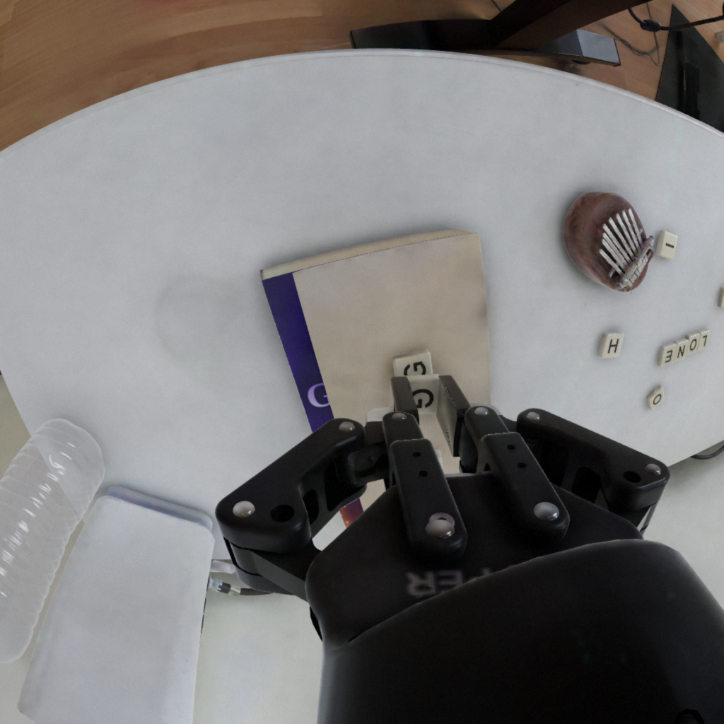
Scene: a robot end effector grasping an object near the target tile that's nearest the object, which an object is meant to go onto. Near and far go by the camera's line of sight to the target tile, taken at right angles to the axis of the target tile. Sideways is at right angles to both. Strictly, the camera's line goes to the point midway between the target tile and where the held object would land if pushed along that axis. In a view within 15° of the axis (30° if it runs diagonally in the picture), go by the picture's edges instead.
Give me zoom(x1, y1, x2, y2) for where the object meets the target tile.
zoom(370, 320, 470, 420)
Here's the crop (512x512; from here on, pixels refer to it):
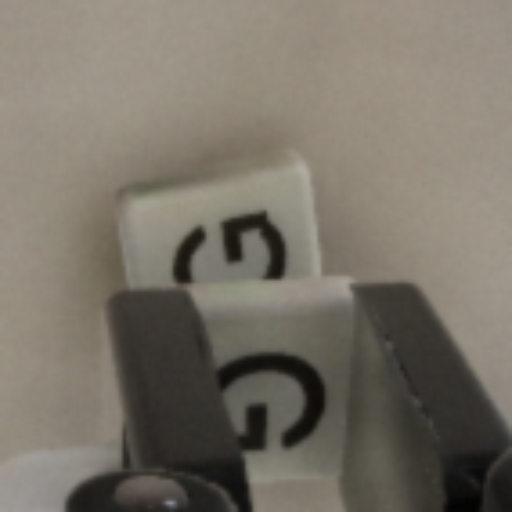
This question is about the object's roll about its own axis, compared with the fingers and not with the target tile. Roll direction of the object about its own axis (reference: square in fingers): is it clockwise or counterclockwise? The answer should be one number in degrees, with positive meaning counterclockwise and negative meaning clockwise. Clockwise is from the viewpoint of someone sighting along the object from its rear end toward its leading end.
1
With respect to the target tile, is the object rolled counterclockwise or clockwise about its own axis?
Clockwise
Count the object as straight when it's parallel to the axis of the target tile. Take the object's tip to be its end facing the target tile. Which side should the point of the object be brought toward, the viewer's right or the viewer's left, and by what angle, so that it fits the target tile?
The viewer's left, 5°
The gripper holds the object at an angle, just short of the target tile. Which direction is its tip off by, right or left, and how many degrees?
Right, 5 degrees
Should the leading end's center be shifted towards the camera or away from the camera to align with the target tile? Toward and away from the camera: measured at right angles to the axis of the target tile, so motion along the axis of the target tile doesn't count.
Towards
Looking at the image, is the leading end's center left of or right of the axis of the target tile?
Left
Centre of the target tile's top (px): (227, 269)
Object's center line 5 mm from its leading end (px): (261, 398)
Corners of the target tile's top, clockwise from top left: (118, 204), (310, 160), (330, 329), (147, 373)
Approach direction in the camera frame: [-0.11, -0.44, 0.89]
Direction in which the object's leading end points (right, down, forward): [-0.02, -0.45, 0.89]
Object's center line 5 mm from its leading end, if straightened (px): (265, 398)
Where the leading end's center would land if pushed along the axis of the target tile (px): (216, 294)
